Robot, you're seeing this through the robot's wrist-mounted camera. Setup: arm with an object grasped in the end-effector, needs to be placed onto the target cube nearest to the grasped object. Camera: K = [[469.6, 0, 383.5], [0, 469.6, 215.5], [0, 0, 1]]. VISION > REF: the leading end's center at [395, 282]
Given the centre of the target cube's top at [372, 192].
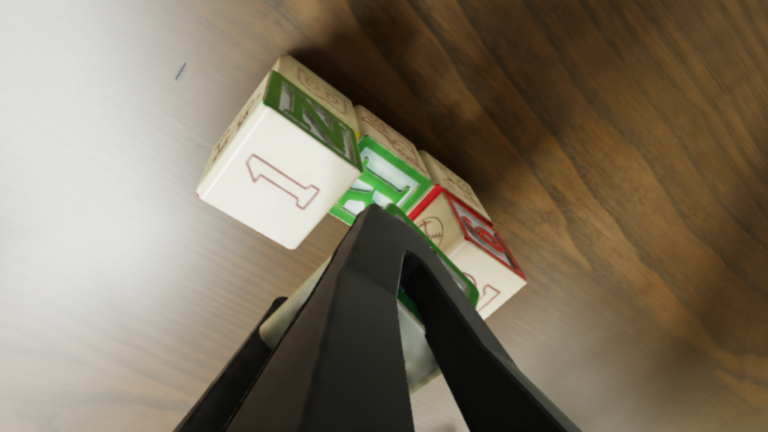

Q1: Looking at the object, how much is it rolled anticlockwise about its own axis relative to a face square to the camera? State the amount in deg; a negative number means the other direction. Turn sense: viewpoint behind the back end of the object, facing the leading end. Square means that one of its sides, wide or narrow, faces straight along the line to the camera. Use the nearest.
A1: -12

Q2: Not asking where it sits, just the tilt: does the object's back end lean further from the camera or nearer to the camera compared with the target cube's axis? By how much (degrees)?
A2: nearer, 20 degrees

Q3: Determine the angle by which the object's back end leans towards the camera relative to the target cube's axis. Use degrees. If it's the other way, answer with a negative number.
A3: 20

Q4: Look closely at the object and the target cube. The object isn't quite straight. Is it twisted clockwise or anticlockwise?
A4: clockwise

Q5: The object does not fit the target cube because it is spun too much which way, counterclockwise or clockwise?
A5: clockwise

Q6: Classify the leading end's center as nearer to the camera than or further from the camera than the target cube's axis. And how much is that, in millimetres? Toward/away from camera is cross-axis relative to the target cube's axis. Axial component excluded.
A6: 0 mm

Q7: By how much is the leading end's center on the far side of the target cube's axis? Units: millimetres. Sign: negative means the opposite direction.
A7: 0

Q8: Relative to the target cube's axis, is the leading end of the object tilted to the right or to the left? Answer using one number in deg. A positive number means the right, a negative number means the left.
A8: 22

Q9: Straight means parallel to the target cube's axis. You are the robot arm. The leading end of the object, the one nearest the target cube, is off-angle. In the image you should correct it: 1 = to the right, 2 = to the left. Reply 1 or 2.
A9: 2
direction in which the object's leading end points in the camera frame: [0.31, -0.29, 0.90]
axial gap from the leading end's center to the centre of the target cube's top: 47 mm
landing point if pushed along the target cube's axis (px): [373, 191]
